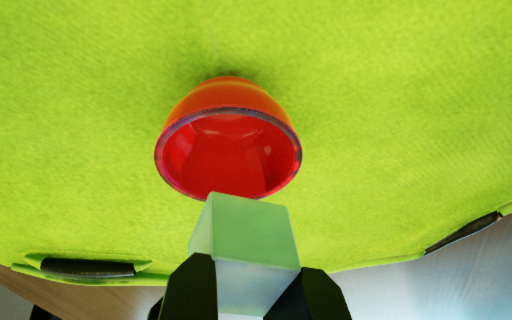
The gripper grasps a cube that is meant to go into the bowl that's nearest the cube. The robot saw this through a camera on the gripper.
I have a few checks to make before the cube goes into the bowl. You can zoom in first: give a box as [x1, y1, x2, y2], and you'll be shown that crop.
[80, 30, 370, 320]
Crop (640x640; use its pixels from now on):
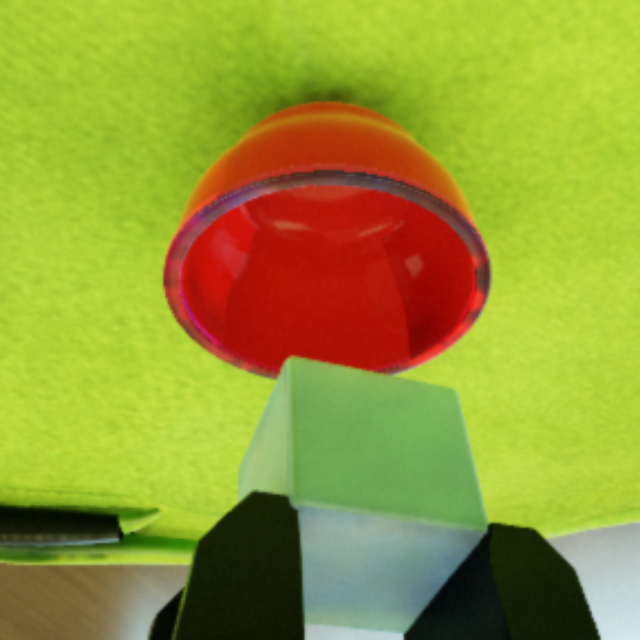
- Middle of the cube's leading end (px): (345, 427)
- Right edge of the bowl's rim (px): (474, 291)
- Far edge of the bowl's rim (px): (331, 378)
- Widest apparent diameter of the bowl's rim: 294 px
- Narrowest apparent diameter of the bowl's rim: 191 px
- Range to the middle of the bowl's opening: 13.0 cm
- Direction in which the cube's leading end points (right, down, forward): [-0.11, -0.64, 0.76]

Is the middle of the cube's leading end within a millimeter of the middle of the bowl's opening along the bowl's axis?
No
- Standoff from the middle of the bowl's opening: 18.2 mm
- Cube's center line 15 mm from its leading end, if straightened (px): (348, 528)
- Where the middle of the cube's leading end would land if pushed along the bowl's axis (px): (343, 323)

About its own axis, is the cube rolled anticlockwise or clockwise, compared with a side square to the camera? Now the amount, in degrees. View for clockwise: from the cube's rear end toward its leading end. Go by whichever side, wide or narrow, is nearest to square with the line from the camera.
Clockwise, 24°

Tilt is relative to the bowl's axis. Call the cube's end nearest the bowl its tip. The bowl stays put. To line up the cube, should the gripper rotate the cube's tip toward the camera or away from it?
Rotate the tip 10° toward the camera.

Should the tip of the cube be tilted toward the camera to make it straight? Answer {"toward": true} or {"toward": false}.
{"toward": true}

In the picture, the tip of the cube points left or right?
left

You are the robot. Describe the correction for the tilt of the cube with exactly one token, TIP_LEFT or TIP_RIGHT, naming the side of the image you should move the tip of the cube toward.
TIP_RIGHT

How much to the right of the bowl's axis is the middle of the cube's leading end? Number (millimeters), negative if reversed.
1.9

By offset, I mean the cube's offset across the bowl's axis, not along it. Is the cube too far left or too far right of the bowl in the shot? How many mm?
Right, 1.9 mm

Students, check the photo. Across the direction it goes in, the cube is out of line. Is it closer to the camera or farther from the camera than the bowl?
Farther

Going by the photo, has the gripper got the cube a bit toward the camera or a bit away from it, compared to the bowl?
A bit away from the camera, 7.0 mm.
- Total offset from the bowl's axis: 7.3 mm
